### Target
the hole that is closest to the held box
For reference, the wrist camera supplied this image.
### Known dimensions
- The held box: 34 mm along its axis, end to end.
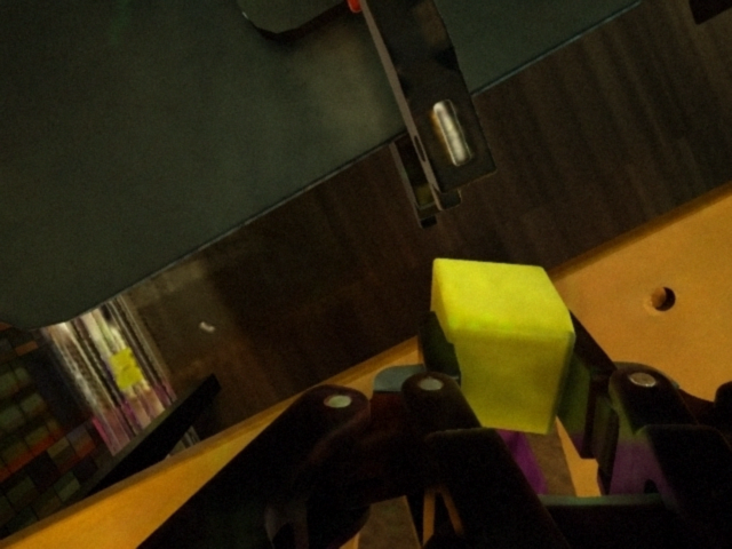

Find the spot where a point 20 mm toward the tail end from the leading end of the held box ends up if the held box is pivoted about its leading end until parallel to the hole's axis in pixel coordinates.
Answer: (490, 330)
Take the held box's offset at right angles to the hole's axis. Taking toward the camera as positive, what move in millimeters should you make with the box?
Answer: 1.8 mm
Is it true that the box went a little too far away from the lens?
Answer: Yes
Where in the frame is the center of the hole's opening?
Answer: (479, 463)
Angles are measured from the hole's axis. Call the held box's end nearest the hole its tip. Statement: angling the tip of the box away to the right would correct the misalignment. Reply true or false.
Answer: true
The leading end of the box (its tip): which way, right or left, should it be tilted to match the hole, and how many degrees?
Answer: Right, 2.6°
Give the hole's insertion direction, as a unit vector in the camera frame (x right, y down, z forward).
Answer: [0.03, 0.89, 0.46]
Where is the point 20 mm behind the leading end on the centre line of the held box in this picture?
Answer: (493, 336)
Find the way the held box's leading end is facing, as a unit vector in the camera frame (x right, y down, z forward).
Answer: [0.01, 0.82, 0.58]
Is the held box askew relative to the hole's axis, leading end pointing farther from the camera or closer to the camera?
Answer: Farther
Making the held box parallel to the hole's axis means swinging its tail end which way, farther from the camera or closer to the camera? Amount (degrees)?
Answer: 7.7 deg farther
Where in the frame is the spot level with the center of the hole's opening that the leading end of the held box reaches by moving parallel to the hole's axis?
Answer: (479, 459)
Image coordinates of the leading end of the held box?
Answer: (485, 391)
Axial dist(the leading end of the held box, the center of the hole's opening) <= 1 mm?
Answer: No
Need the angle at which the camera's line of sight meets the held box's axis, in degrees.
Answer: 44.7
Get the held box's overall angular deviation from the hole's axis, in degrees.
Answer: 8.1
